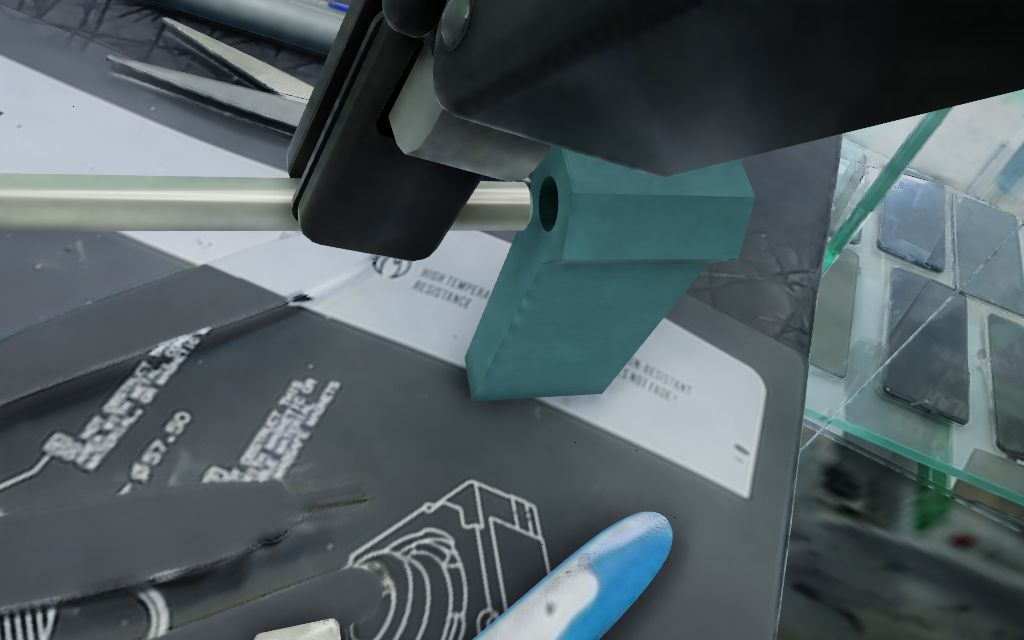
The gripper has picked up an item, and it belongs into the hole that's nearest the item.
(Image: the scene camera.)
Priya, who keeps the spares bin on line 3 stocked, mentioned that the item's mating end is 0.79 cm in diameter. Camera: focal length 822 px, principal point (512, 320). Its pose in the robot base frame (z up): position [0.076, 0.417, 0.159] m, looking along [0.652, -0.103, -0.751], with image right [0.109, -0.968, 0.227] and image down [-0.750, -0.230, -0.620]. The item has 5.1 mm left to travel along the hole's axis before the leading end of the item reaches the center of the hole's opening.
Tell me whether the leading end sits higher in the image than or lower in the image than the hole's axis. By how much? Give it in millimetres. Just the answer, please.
0.5 mm lower
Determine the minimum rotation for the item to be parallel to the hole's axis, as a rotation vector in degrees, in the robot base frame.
[1, 0, 0]
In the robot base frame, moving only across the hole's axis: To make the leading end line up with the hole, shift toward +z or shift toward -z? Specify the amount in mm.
2.2 mm -z
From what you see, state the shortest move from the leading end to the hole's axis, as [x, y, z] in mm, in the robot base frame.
[2.8, 1.0, -2.2]
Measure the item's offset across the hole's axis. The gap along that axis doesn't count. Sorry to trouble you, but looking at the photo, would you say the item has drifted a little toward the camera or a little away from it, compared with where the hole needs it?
toward
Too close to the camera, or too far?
Too close.
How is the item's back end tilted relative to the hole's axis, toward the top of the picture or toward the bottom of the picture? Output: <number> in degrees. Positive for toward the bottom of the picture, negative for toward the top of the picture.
1
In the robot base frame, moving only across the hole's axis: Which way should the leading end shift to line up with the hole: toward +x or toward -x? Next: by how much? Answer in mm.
2.8 mm +x
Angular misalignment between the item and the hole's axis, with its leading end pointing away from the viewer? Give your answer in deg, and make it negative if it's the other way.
0
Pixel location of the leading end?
(526, 206)
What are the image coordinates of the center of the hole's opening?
(548, 203)
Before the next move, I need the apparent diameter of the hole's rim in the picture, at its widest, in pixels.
56
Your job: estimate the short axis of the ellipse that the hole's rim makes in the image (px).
20
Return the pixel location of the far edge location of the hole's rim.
(538, 203)
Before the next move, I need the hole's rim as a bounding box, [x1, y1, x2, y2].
[538, 175, 558, 231]
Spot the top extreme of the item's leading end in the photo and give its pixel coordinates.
(527, 182)
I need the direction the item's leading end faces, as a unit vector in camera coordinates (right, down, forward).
[0.95, -0.03, 0.30]
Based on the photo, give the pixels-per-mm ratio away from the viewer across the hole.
2.1
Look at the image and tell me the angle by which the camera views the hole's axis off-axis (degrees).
69
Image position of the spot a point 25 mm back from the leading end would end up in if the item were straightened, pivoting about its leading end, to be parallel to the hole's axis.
(374, 203)
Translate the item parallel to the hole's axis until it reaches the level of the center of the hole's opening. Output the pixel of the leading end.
(555, 206)
